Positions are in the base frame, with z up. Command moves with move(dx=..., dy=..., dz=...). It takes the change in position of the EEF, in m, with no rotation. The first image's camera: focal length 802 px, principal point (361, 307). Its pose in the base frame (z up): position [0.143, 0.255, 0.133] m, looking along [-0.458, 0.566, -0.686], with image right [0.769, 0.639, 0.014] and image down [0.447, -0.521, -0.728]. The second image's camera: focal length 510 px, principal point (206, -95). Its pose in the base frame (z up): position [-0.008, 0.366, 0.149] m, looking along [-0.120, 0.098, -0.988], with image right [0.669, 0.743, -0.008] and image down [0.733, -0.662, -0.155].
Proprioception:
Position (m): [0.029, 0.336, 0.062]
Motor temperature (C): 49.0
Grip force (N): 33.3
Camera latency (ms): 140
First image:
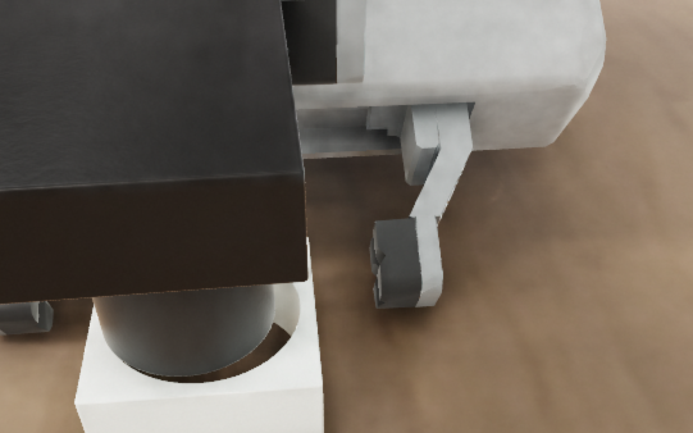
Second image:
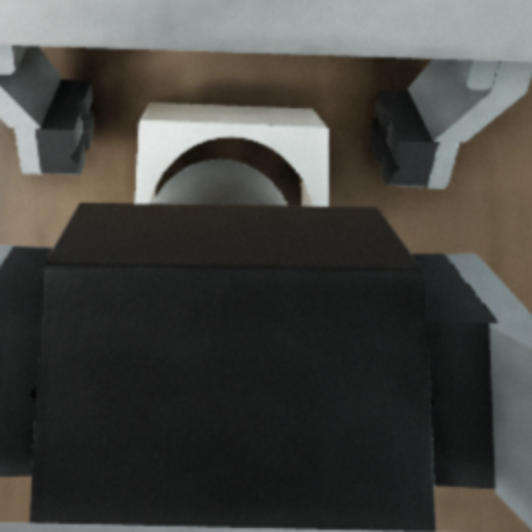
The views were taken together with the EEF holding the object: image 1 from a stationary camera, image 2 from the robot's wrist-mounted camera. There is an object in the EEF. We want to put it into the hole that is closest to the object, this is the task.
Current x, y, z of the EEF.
[0.029, 0.336, 0.062]
